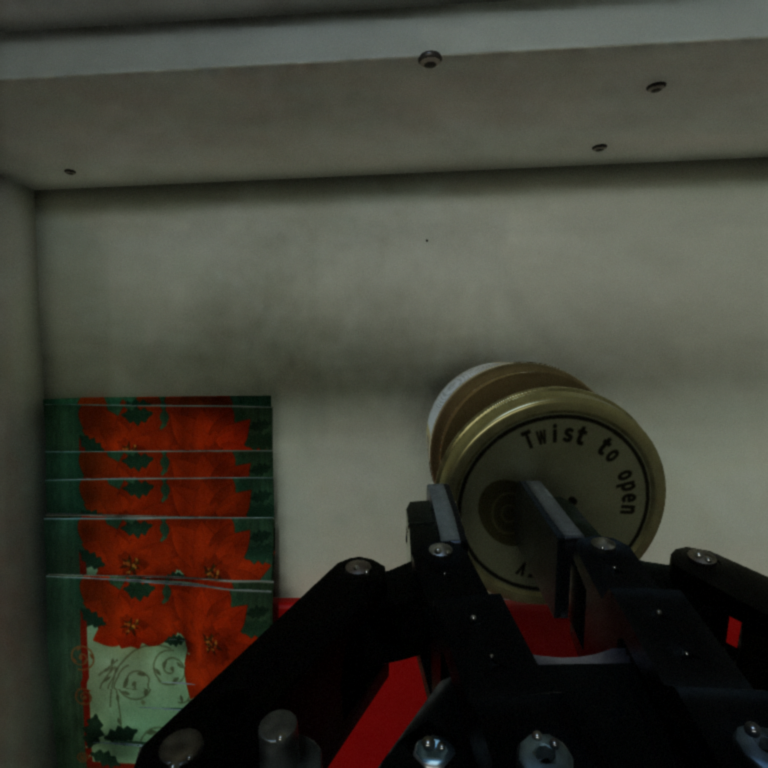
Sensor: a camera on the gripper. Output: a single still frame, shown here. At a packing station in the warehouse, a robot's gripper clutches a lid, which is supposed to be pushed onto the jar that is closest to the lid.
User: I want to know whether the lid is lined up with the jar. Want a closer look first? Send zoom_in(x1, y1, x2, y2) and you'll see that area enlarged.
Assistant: zoom_in(380, 340, 750, 710)
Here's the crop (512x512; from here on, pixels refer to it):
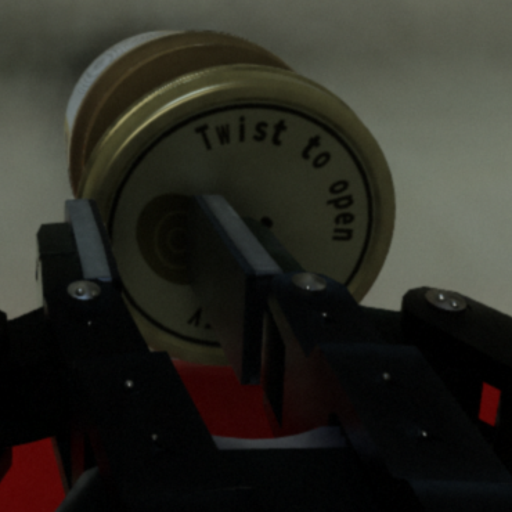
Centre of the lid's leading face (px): (228,213)
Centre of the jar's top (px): (212,172)
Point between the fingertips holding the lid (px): (139,240)
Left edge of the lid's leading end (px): (73,217)
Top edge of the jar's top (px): (213,43)
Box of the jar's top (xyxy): [84, 44, 342, 298]
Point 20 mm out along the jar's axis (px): (230,188)
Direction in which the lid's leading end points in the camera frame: [-0.04, -0.25, 0.97]
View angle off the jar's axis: 16.0°
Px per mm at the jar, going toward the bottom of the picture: 3.8
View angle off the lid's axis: 31.9°
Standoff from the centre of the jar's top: 18.0 mm
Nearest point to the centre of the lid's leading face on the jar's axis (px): (228,186)
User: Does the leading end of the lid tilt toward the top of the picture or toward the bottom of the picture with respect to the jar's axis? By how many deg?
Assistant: Up, 12.4°
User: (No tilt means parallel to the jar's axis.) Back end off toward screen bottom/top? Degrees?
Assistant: Toward screen bottom, 12.4°
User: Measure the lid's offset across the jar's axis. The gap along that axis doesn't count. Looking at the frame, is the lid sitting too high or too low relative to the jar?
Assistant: Too low
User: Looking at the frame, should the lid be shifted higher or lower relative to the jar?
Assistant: Higher
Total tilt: 13.6°
